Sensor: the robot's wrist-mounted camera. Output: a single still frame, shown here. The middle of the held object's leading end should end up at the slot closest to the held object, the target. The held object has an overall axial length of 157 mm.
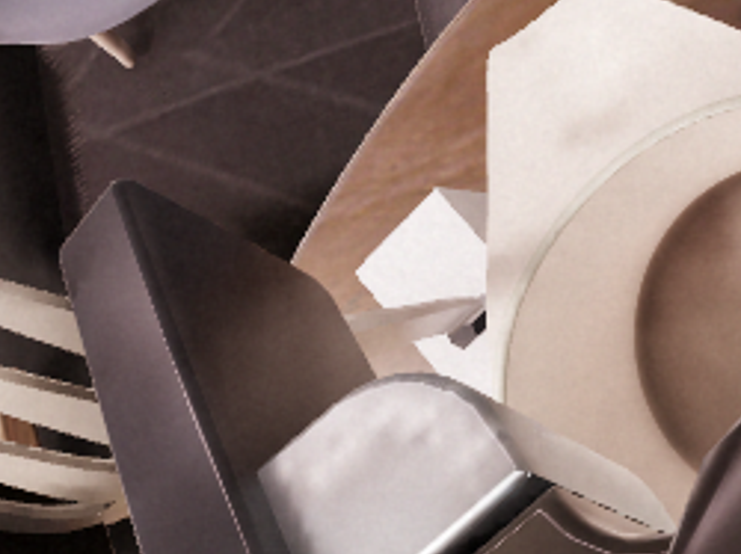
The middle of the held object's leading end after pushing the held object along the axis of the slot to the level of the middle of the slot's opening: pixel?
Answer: x=469, y=314
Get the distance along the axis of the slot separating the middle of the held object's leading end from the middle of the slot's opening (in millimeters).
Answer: 3.1
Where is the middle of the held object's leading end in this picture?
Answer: x=464, y=315
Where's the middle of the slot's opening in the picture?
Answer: x=472, y=322
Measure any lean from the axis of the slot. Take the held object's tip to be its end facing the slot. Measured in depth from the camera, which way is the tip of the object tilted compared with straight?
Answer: Away from the camera
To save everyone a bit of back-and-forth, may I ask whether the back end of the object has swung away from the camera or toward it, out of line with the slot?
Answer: Toward
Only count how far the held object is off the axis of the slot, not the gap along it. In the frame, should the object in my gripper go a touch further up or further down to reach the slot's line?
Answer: down
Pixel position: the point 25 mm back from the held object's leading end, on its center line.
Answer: x=432, y=324
